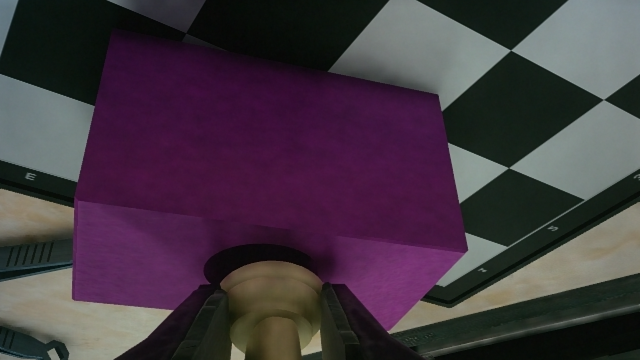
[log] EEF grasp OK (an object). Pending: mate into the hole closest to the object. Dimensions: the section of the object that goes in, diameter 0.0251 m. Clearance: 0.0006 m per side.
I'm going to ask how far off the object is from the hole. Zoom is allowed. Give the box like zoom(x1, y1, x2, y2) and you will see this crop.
zoom(170, 120, 410, 360)
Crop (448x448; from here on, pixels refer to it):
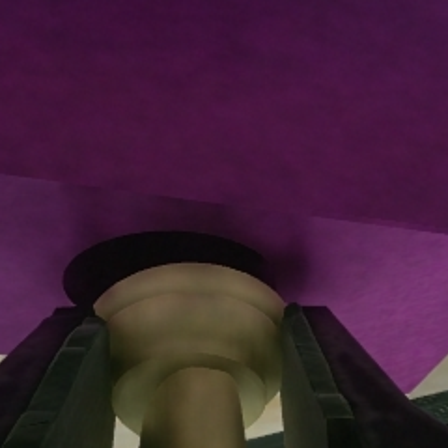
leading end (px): [189, 327]
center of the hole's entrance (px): [170, 285]
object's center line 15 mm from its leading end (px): [189, 433]
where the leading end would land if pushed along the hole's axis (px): [190, 291]
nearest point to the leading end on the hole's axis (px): [169, 321]

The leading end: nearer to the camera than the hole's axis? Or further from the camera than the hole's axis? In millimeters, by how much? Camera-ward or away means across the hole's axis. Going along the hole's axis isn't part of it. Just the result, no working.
further, 1.6 mm

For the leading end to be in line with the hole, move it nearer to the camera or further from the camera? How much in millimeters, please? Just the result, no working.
nearer, 1.6 mm

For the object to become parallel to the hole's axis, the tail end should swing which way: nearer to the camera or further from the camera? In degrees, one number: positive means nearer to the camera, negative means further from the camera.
-12

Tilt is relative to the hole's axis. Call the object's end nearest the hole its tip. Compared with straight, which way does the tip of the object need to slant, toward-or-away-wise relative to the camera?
Toward the camera

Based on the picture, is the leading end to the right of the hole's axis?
yes

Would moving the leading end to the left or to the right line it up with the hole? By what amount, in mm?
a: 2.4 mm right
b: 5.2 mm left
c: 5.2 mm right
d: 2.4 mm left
d
